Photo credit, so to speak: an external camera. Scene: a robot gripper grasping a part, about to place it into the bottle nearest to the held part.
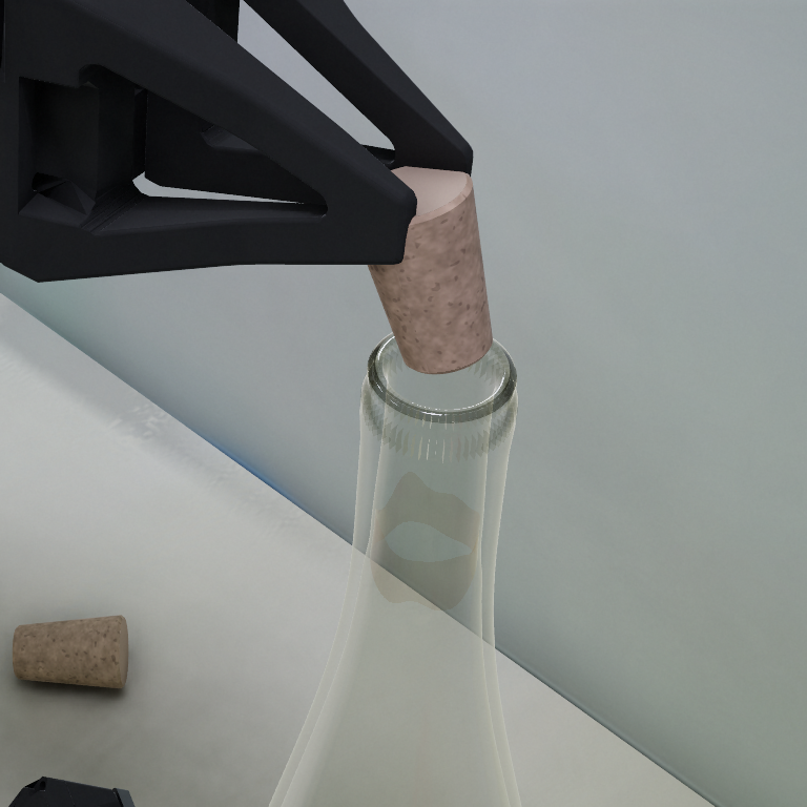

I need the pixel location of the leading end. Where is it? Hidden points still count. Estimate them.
[448, 352]

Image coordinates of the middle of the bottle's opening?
[442, 367]

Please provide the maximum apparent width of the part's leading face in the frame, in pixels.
92 px

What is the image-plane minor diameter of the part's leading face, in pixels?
44 px

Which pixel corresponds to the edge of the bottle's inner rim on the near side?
[438, 407]

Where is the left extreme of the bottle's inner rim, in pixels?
[383, 361]

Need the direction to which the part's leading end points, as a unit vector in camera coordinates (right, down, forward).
[0.22, 0.84, 0.49]

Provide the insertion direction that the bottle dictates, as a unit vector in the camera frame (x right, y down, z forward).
[-0.06, 0.74, 0.67]

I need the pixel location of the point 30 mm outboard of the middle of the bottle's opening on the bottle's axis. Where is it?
[455, 240]

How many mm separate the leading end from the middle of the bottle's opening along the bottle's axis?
5.1 mm

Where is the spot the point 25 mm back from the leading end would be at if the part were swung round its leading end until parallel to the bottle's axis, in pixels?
[459, 245]

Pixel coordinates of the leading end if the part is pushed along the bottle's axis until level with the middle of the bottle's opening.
[446, 373]

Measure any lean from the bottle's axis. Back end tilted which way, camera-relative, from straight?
Away from the camera.

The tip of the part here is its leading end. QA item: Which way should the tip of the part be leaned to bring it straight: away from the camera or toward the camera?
The tip should be leaned 10.4° away from the camera.

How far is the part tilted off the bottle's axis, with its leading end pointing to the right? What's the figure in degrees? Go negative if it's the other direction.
17.1

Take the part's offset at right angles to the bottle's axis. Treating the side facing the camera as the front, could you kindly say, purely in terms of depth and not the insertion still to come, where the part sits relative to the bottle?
In front of it

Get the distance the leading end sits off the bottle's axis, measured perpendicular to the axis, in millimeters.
1.8 mm
